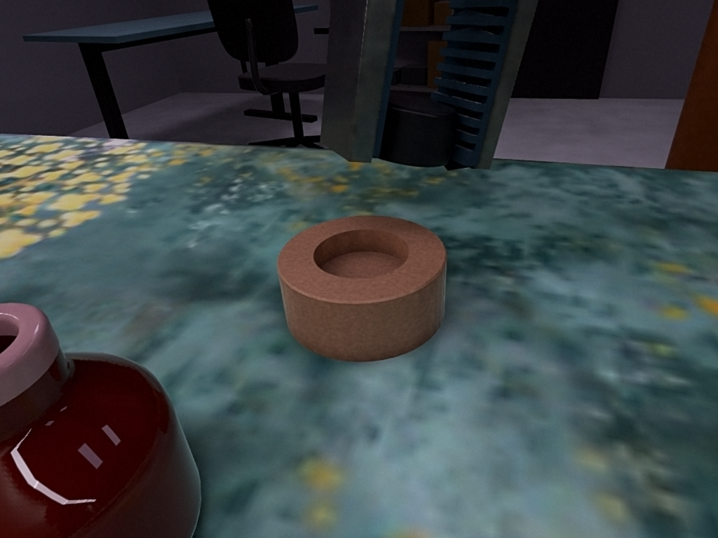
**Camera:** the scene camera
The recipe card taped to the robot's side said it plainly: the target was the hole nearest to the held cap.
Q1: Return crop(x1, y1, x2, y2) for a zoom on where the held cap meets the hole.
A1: crop(180, 0, 510, 330)
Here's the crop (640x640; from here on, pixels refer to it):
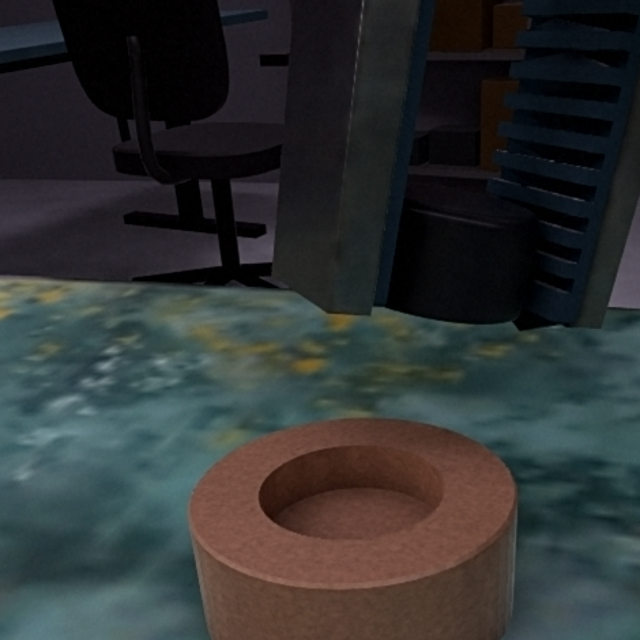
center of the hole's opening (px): (351, 488)
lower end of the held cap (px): (431, 297)
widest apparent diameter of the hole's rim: 187 px
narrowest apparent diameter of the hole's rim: 93 px
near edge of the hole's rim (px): (349, 539)
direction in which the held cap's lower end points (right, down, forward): [-0.16, 0.87, 0.46]
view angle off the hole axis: 60 degrees
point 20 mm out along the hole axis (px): (343, 368)
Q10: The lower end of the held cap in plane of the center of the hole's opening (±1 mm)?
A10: no
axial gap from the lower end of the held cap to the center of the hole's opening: 27.7 mm
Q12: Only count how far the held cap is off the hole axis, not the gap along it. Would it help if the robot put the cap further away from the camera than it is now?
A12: No
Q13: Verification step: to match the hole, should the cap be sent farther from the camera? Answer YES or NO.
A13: NO
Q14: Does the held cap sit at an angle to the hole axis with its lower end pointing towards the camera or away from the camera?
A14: towards
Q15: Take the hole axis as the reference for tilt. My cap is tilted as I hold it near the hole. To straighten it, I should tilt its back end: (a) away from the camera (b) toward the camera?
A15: b
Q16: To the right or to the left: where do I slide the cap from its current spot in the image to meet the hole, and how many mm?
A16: To the left, 13.0 mm
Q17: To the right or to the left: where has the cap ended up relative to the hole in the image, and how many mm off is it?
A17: To the right, 13.0 mm
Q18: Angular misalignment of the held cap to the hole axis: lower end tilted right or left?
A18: left
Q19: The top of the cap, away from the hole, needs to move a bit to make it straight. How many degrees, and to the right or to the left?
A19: 13° to the left
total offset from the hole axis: 14.7 mm
